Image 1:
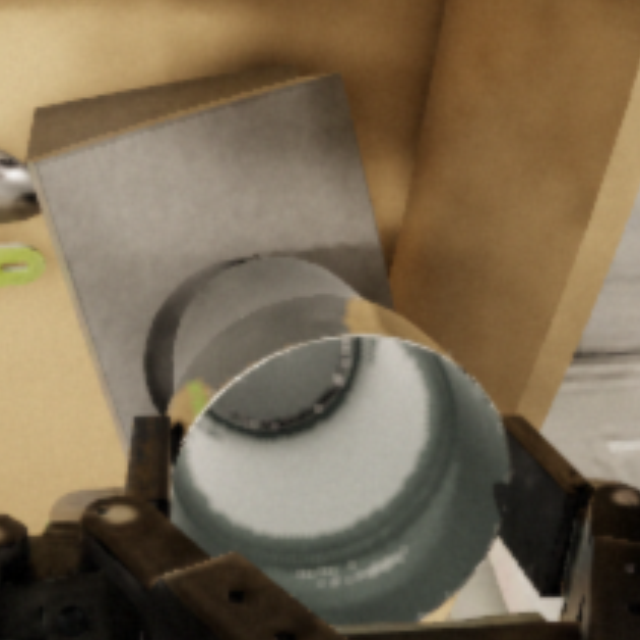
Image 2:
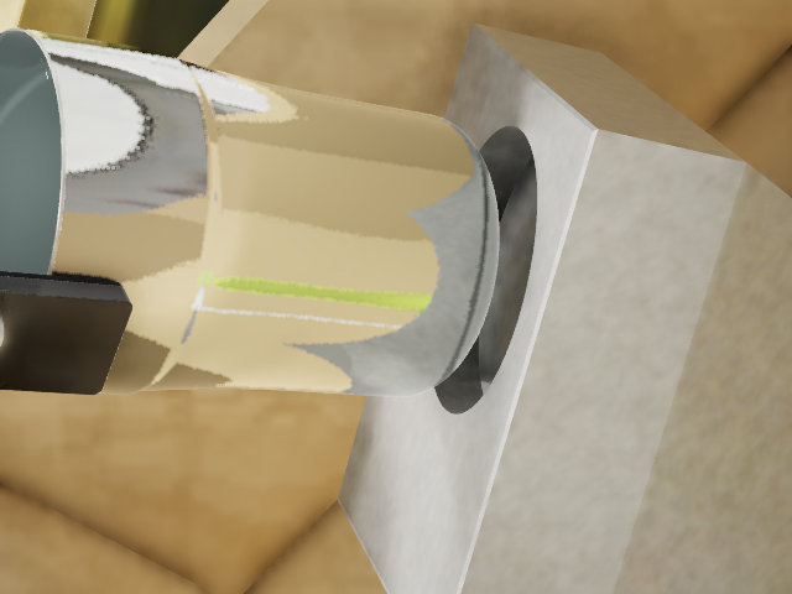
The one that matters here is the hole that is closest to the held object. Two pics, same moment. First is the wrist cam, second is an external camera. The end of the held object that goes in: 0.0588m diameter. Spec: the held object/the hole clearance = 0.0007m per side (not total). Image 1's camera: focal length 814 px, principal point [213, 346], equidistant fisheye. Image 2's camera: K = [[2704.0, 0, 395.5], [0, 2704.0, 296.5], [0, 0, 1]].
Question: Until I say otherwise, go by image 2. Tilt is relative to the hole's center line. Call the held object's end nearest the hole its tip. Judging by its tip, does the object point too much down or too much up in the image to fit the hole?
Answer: up
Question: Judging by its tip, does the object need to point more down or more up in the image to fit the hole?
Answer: down
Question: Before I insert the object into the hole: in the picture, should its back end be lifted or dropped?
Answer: Lifted
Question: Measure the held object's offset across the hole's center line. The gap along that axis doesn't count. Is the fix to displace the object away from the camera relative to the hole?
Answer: No
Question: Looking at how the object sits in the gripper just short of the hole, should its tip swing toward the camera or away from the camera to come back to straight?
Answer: Its tip should swing 12° toward the camera.
